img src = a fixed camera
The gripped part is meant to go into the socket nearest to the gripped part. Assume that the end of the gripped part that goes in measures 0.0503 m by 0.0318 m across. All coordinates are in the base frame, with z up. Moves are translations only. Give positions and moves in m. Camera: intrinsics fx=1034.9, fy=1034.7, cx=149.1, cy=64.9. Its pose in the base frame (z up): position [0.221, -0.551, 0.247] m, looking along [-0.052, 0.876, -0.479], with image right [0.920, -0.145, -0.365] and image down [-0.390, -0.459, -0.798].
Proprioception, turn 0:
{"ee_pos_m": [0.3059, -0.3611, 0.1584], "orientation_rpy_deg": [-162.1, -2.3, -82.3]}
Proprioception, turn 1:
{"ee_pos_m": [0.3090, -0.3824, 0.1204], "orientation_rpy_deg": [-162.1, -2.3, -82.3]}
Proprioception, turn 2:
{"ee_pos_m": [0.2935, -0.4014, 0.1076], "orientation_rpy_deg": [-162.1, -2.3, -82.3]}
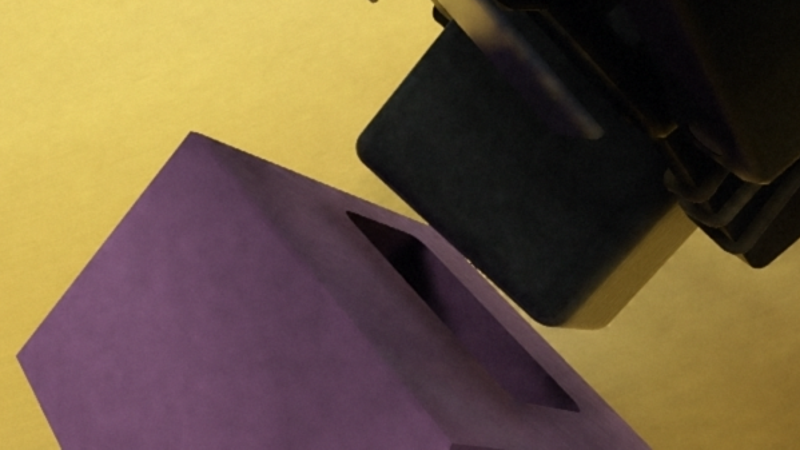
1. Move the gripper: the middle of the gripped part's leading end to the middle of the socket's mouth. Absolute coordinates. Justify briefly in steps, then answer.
Now at [0.2935, -0.4014, 0.1076]
Move by [-0.0043, 0.0037, -0.0189]
x: 0.2935 - 0.0043 = 0.2892
y: -0.4014 + 0.0037 = -0.3977
z: 0.1076 - 0.0189 = 0.0887
=> [0.2892, -0.3977, 0.0887]
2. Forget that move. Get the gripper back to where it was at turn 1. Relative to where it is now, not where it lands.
[0.0155, 0.0190, 0.0128]
